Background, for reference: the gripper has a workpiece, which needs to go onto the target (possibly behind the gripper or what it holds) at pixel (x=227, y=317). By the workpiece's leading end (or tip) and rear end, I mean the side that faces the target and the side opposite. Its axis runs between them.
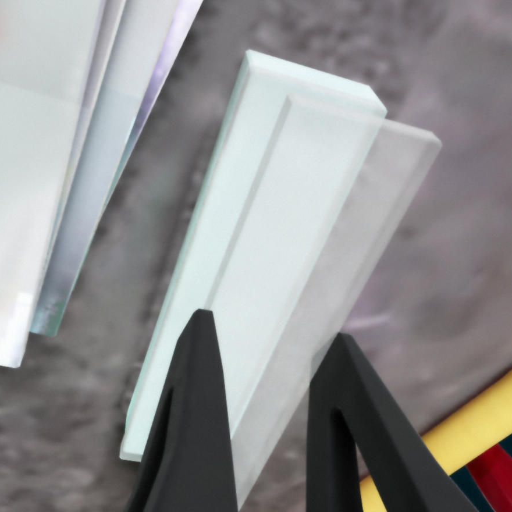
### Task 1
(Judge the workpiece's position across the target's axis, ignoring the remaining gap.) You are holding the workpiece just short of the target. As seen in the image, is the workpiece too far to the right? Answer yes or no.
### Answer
Yes
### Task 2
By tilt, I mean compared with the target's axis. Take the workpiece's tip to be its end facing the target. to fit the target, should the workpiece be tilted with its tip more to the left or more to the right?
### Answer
right
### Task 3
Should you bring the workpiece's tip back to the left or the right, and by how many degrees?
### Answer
The right, 3.3°
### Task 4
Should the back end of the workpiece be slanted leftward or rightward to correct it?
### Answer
It should be slanted leftward.
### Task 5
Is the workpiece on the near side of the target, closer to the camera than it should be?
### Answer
Yes
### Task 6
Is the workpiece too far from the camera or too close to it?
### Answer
Too close to the camera, by 1 mm.
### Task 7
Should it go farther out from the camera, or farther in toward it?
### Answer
Farther out from the camera, 1 mm.
